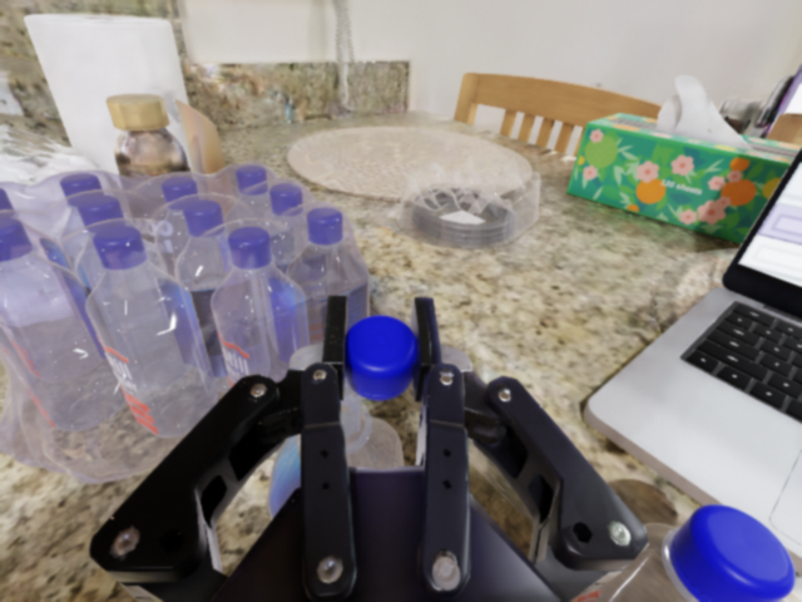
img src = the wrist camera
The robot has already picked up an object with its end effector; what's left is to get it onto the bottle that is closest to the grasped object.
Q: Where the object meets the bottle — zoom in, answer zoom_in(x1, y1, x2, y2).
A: zoom_in(300, 260, 530, 490)
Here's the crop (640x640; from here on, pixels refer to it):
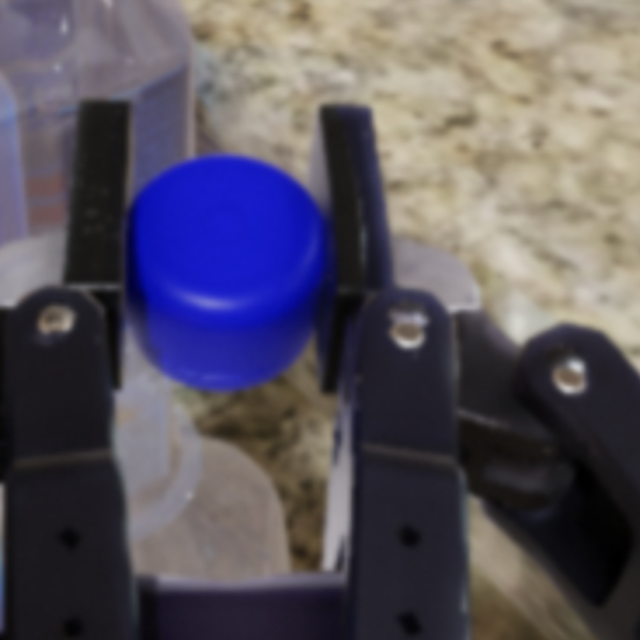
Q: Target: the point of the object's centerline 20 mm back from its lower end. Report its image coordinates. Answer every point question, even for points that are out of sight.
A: (225, 227)
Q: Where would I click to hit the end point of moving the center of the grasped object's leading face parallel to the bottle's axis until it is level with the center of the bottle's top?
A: (219, 363)
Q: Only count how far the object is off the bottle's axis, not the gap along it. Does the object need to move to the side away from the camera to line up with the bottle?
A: No
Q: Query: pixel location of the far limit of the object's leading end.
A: (217, 225)
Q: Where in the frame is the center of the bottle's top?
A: (97, 377)
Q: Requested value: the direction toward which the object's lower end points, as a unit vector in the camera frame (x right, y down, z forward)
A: [-0.07, 0.66, 0.75]
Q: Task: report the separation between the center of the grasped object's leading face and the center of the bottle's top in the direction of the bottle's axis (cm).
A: 1.27 cm
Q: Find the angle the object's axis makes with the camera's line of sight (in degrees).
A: 32 deg
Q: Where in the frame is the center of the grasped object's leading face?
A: (221, 304)
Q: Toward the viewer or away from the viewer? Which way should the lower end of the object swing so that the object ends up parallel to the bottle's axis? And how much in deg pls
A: Toward, 14 deg
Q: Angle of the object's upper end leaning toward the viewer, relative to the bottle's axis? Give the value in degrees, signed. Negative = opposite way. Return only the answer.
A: 14
